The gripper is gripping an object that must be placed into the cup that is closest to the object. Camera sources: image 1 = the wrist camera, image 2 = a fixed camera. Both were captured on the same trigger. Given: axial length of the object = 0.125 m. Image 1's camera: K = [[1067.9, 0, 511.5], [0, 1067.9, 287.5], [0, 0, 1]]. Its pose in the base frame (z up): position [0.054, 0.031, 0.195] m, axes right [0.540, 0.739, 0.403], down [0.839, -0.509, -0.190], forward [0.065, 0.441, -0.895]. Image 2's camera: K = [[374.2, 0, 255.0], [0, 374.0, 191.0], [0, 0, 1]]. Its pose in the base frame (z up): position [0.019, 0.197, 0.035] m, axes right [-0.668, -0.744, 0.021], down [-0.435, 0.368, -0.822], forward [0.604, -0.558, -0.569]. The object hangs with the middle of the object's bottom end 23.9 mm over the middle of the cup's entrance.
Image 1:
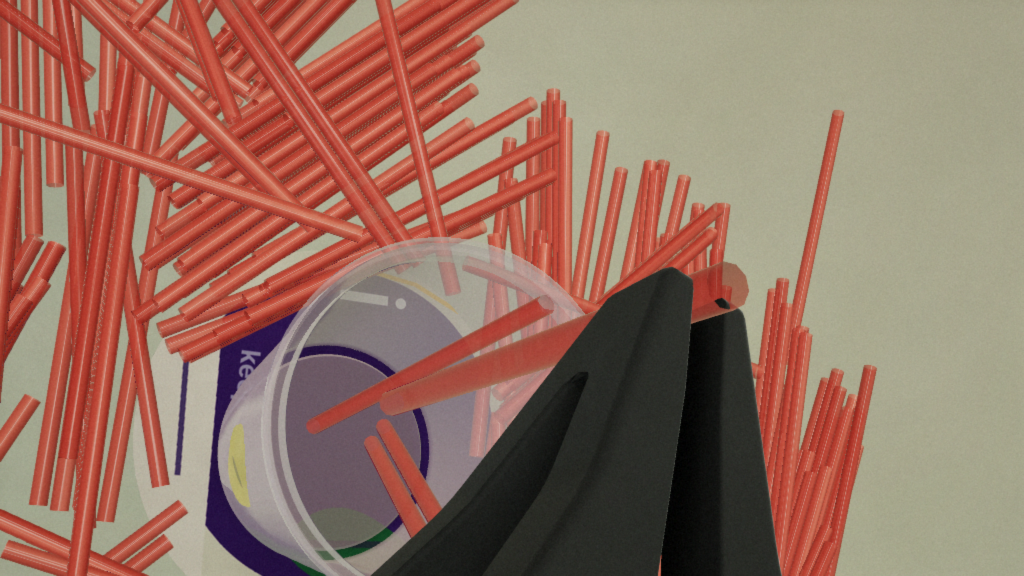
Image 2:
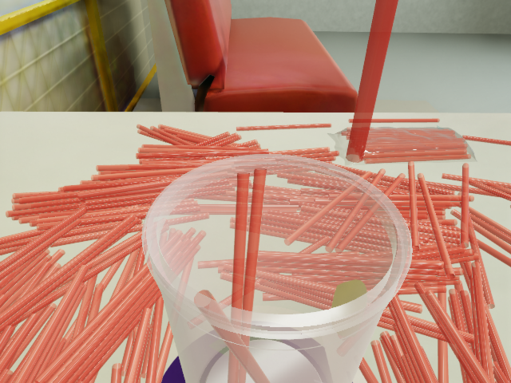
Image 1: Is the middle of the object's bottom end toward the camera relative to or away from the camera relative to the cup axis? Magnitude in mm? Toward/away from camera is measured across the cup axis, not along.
Toward, 22.9 mm

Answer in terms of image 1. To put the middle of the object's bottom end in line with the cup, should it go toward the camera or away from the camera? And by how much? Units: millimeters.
Away, 22.9 mm

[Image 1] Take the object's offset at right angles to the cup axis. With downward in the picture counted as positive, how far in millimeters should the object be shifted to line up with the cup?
+8.1 mm

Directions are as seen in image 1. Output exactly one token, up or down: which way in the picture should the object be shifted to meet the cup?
down

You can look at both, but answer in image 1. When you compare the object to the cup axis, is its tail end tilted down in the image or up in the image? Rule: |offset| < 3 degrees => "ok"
ok

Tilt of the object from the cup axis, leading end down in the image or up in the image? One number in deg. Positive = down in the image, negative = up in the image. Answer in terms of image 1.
+1
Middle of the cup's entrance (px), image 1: (457, 423)
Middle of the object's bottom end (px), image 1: (391, 403)
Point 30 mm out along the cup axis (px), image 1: (506, 412)
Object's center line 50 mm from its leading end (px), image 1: (477, 373)
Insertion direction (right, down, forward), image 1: [-0.40, 0.19, 0.90]
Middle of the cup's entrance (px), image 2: (275, 216)
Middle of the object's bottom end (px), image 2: (354, 158)
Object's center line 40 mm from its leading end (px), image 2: (381, 26)
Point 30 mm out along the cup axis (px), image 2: (280, 141)
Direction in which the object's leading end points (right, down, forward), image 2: [-0.03, 0.82, 0.58]
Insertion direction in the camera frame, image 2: [-0.02, 0.82, 0.57]
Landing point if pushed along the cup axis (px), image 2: (343, 216)
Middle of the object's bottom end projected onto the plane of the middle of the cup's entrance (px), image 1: (361, 412)

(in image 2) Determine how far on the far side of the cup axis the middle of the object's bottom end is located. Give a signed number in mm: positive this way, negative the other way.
+5.6

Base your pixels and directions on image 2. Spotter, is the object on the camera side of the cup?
No
